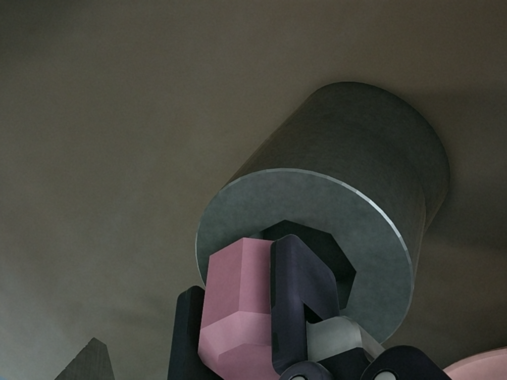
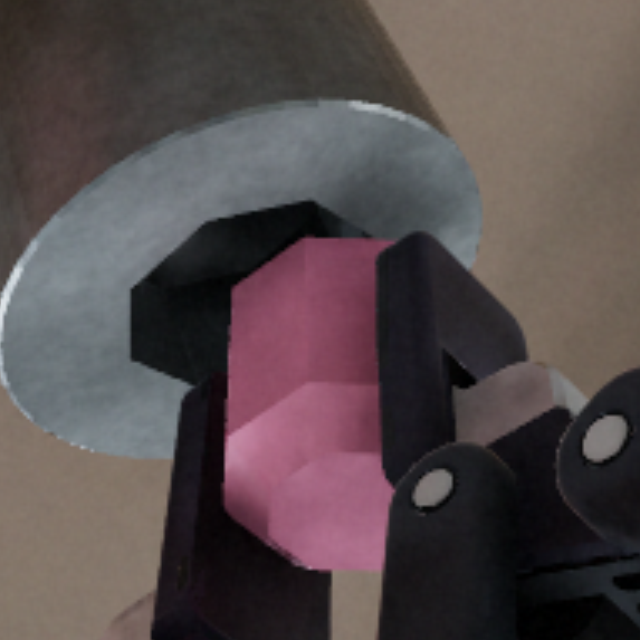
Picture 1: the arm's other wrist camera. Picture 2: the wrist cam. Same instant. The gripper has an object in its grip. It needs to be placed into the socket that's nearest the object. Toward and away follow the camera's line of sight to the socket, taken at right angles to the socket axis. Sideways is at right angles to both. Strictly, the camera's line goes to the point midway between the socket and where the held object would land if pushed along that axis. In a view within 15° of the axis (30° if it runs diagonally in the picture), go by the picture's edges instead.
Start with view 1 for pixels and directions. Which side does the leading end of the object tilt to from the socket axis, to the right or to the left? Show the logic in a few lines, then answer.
Leading end at x=258, y=275
30 mm back along its center line: x=255, y=368
If it were straight, that would be at x=216, y=345
The difference has a component of 44.7 px to the right
At about 4.26 px/mm, that's 44.7 / 4.26 = 10.5 mm
Its tail end leans asin(10.5 / 30) = 20° that way, so its leading end points to the left
=> left
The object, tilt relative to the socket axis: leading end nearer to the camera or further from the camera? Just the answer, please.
nearer
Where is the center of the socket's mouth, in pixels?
x=297, y=272
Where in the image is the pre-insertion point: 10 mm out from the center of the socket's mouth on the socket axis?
x=287, y=292
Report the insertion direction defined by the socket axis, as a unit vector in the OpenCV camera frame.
[0.33, -0.42, 0.84]
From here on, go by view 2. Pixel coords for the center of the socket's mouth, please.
x=252, y=298
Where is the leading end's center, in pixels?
x=342, y=325
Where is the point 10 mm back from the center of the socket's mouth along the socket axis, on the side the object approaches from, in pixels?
x=278, y=358
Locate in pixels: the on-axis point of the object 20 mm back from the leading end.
x=349, y=444
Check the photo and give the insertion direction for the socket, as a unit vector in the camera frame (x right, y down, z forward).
[-0.36, -0.62, 0.70]
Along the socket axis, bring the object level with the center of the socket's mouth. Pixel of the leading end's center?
x=322, y=283
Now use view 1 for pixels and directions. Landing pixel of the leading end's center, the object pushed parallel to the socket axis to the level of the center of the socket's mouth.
x=266, y=261
